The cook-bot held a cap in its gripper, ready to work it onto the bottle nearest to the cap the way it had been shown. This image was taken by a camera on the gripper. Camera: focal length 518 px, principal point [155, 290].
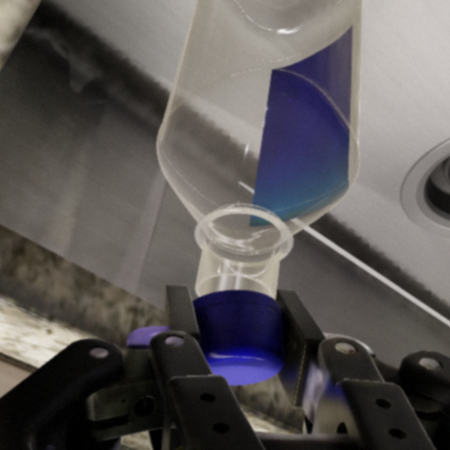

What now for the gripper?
Swing the cap's rear end 11° left, pivoting on its leading end. Move the cap 3.4 mm toward the camera. Then slide it straight on.

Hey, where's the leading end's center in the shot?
[231, 312]

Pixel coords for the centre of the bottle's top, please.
[234, 293]

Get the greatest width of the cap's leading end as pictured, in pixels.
96 px

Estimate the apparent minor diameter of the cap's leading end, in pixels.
43 px

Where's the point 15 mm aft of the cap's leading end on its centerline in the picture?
[234, 357]

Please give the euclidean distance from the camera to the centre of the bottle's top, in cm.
16.4 cm

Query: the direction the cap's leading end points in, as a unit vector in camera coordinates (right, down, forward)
[0.01, -0.87, 0.49]

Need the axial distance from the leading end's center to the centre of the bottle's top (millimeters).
4.9 mm

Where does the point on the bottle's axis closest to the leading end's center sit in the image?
[232, 307]

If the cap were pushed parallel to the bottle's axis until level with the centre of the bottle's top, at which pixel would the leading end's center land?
[233, 298]
